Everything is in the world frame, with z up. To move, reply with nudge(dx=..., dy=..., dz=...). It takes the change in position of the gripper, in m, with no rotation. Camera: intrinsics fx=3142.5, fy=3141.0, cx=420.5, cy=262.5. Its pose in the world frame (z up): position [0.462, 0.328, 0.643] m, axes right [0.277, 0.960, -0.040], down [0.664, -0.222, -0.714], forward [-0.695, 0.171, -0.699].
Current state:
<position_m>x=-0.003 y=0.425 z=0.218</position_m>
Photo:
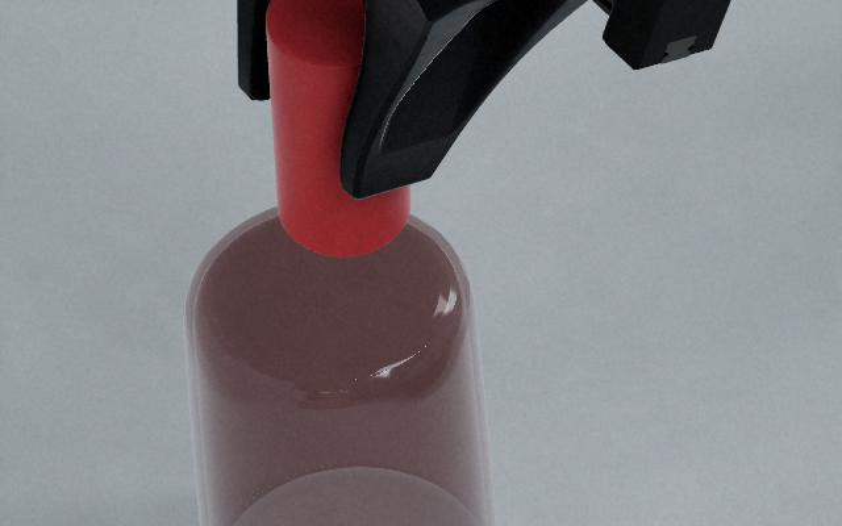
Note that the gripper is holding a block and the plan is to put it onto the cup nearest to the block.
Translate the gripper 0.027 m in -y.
nudge(dx=0.000, dy=-0.027, dz=0.000)
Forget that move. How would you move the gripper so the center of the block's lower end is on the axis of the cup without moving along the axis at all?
nudge(dx=0.018, dy=-0.009, dz=0.000)
